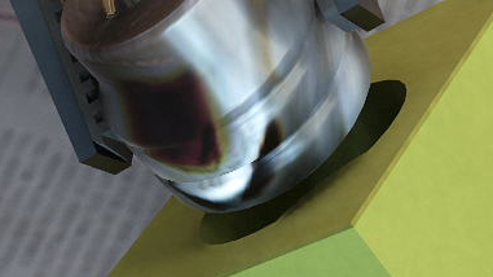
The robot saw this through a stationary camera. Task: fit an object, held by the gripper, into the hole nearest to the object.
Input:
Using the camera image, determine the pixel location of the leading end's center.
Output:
(270, 118)

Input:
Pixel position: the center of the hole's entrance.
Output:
(301, 160)

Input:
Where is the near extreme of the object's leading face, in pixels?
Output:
(316, 174)

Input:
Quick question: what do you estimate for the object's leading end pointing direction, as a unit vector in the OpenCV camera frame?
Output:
[0.51, 0.59, 0.62]

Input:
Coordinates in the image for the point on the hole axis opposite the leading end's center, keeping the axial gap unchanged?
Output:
(270, 119)

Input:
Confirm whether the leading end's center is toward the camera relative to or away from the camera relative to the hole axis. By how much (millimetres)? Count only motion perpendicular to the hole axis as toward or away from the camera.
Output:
Away, 0.8 mm

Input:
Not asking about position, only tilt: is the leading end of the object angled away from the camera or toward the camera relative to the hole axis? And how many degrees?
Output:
Away, 20.1 degrees

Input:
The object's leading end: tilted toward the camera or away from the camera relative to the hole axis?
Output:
Away
